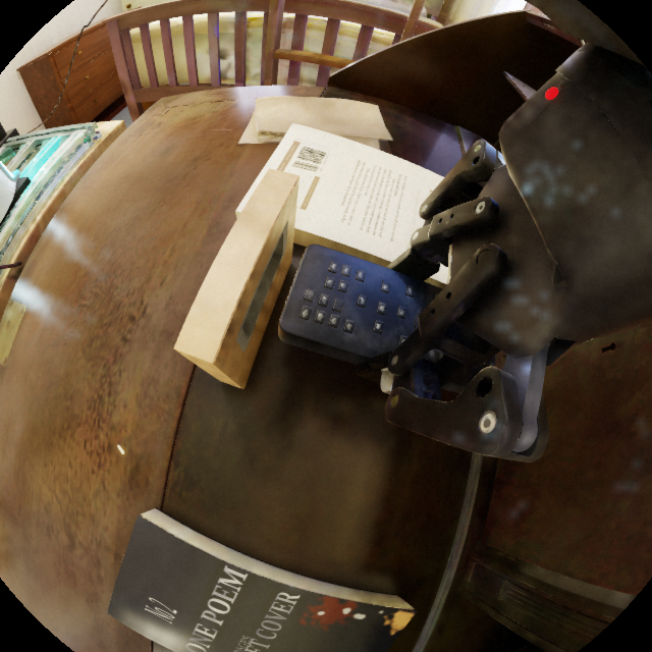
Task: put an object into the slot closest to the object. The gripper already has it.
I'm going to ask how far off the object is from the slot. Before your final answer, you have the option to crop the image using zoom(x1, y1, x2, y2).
zoom(160, 130, 460, 430)
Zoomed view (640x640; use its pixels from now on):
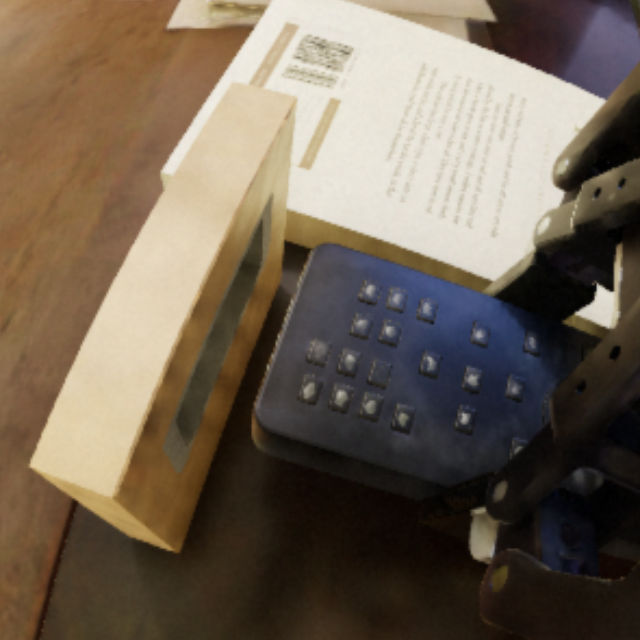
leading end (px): [280, 341]
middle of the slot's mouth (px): [223, 331]
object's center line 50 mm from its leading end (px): [454, 396]
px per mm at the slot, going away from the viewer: 0.8
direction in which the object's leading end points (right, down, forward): [-0.95, -0.30, -0.07]
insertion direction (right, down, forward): [-0.95, -0.30, -0.04]

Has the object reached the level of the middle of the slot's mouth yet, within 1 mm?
no
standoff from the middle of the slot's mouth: 13.6 mm
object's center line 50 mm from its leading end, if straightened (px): [455, 397]
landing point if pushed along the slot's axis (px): [233, 326]
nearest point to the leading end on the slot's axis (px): [274, 346]

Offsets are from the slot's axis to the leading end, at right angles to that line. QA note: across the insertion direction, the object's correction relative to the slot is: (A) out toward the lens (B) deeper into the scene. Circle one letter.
A

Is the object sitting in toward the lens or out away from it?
out

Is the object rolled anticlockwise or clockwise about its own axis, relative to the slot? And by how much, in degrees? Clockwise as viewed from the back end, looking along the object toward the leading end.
clockwise, 1°

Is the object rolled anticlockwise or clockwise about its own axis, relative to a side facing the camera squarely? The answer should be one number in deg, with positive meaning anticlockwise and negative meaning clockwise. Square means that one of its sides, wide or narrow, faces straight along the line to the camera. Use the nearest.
-26

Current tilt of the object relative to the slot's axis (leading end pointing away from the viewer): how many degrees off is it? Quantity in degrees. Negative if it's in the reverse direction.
-1
